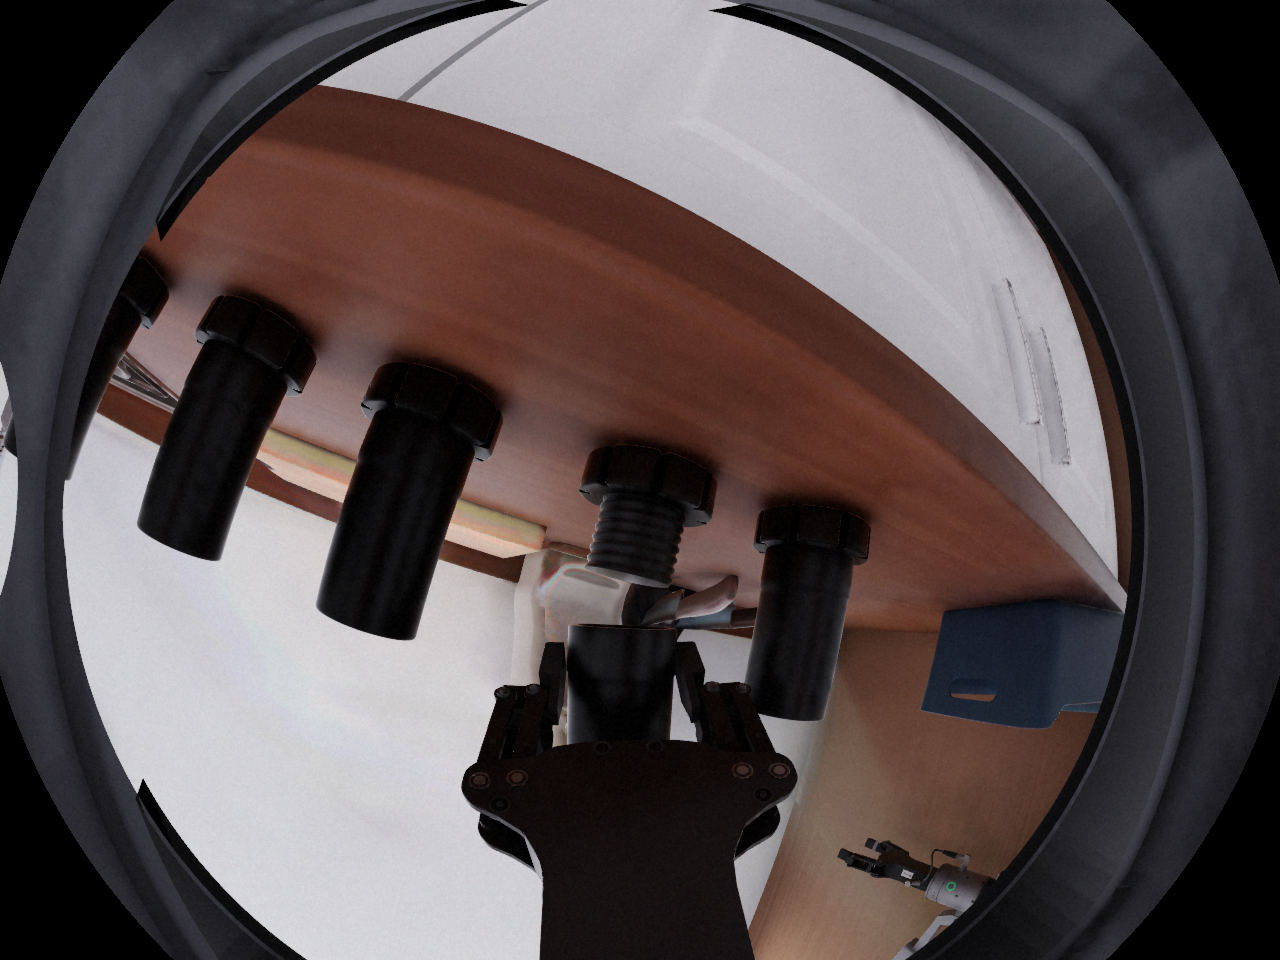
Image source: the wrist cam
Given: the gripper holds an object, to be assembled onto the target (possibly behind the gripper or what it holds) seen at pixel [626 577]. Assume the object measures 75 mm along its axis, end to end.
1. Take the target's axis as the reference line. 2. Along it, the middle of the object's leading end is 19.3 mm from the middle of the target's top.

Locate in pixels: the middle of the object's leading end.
(622, 626)
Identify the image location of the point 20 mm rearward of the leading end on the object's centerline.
(620, 675)
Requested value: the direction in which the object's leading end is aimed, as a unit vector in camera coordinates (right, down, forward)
[0.04, -0.96, 0.28]
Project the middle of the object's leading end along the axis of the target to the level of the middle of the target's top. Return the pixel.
(633, 580)
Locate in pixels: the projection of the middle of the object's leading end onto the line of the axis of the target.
(615, 624)
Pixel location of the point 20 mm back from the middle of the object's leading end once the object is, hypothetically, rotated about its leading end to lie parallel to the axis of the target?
(611, 674)
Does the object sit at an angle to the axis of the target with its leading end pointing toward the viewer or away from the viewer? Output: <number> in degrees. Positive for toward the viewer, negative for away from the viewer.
1
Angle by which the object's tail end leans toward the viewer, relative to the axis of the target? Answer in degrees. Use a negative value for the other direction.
-1
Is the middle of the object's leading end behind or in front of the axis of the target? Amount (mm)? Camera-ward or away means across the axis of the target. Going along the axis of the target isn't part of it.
Can't tell exactly from this view: somewhere between 4.0 mm in front and 14.0 mm behind. I'd look again from closer, or from another side.
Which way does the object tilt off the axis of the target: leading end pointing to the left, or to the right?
left
